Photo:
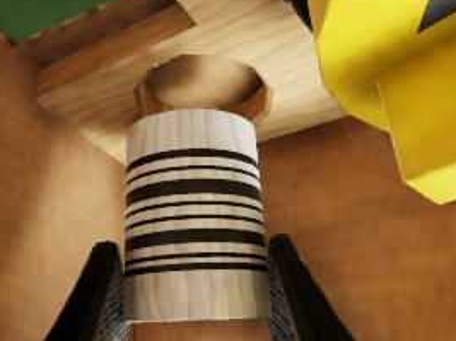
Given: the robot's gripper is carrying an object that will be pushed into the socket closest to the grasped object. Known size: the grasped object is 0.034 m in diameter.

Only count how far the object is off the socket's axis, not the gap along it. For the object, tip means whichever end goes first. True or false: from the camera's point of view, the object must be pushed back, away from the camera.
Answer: True
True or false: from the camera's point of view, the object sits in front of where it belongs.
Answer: True
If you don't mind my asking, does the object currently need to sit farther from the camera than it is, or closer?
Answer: farther
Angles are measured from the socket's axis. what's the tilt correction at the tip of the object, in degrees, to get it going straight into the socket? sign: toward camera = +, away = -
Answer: -13°
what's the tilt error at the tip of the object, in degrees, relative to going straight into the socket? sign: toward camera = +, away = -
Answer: +13°
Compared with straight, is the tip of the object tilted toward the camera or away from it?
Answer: The tip is tilted 13° toward the camera.
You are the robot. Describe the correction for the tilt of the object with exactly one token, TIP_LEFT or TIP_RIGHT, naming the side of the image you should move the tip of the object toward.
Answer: TIP_RIGHT
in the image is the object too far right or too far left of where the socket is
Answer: too far left
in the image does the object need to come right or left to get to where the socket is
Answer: right
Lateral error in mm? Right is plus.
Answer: -3.3 mm
